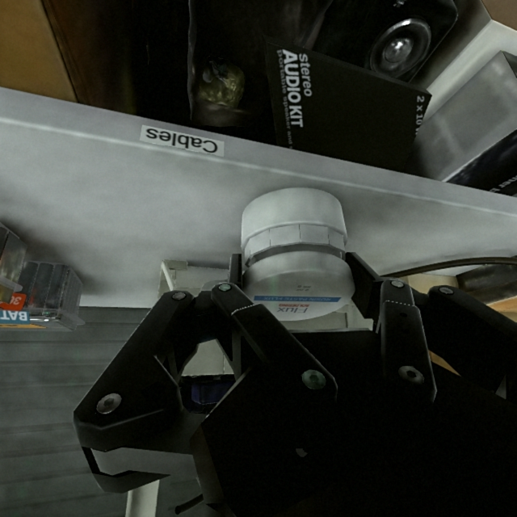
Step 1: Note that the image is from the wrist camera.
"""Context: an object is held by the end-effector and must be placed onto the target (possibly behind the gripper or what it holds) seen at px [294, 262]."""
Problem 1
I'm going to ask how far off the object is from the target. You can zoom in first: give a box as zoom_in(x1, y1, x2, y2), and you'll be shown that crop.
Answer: zoom_in(200, 130, 410, 340)
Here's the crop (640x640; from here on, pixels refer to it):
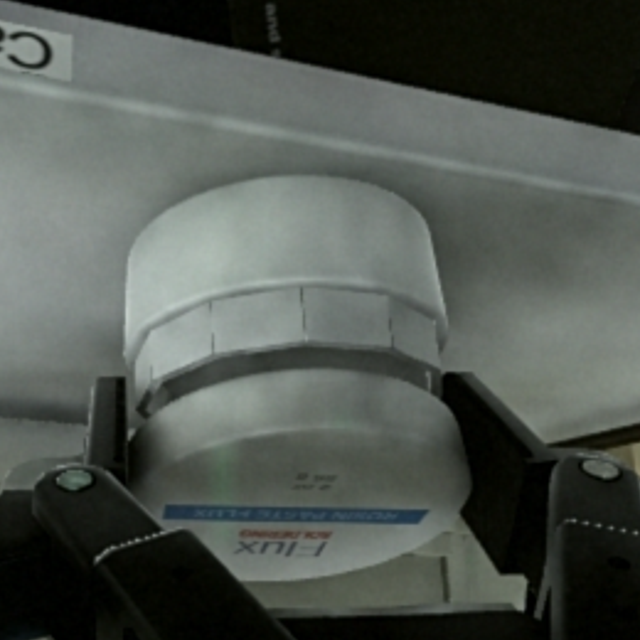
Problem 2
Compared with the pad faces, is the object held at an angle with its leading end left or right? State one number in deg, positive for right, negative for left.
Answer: 0
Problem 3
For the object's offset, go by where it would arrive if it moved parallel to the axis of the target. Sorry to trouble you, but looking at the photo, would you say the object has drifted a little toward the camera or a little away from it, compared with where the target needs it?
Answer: away
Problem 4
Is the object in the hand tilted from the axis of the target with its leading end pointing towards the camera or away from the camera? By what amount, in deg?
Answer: 12 deg away
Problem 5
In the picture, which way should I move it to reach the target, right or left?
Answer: right
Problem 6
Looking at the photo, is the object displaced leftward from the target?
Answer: Yes
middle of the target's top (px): (288, 404)
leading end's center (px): (286, 459)
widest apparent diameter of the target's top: 305 px
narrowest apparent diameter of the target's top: 105 px
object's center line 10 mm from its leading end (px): (293, 507)
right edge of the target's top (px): (444, 392)
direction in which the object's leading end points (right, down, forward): [-0.04, -0.83, 0.55]
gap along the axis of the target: 9 mm
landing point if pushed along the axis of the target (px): (283, 416)
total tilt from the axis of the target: 12 deg
